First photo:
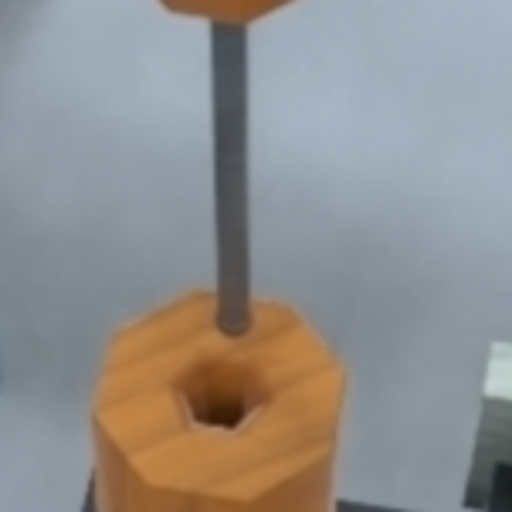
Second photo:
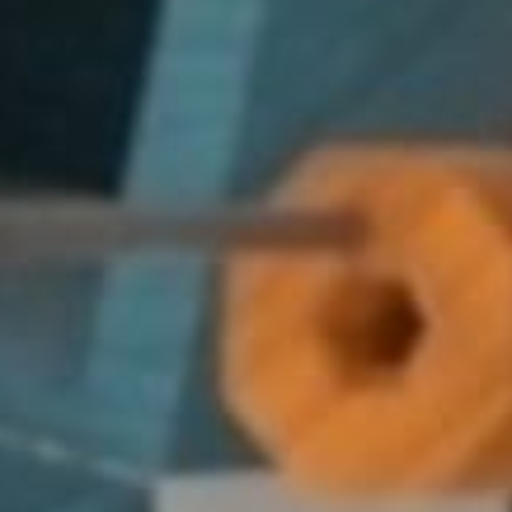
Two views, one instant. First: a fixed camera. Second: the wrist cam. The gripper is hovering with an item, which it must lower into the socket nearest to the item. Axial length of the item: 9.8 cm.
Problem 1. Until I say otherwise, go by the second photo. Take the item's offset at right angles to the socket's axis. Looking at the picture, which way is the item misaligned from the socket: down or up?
Up

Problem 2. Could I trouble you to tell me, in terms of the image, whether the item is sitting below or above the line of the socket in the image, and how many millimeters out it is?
Above, 6.0 mm

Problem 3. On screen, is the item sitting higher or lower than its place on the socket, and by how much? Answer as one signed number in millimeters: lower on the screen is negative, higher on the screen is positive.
+6.0 mm
